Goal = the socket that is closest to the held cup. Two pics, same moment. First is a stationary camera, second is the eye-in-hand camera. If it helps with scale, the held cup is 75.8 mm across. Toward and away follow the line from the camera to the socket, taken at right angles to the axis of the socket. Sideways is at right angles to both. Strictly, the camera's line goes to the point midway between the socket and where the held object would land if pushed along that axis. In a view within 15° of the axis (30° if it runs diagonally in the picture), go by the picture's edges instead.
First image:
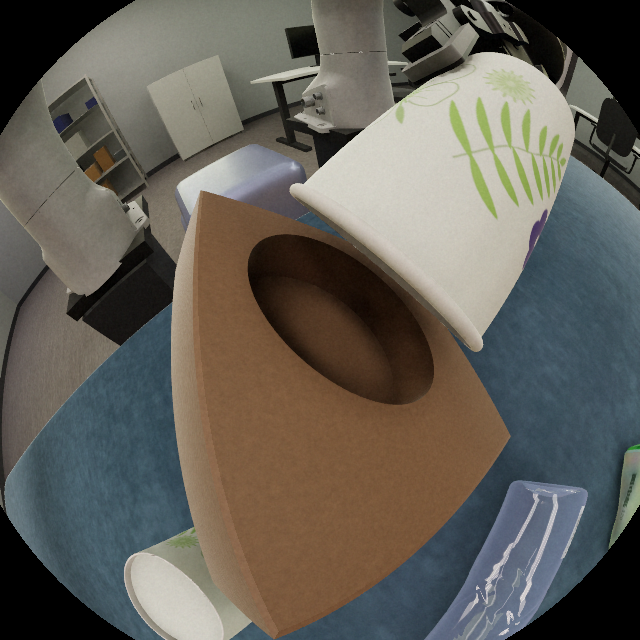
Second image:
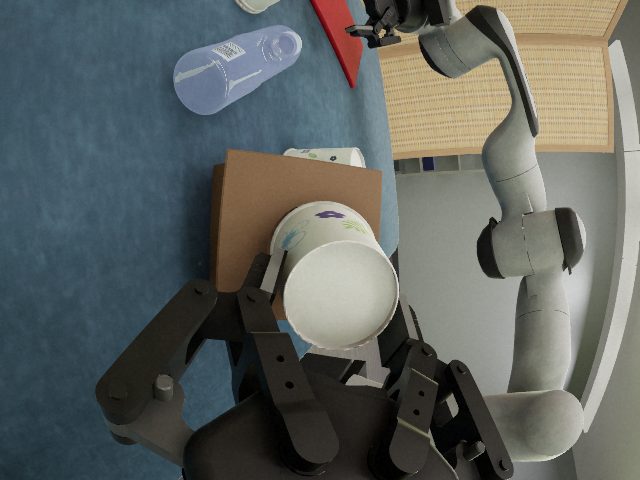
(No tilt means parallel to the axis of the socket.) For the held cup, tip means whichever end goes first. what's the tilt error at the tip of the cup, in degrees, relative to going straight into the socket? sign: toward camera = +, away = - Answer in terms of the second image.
-12°
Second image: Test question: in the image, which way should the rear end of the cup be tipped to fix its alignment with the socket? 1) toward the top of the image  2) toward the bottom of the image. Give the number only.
1
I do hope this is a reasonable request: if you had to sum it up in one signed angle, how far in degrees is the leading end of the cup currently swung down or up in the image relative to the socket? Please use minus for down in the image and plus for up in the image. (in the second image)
+13°
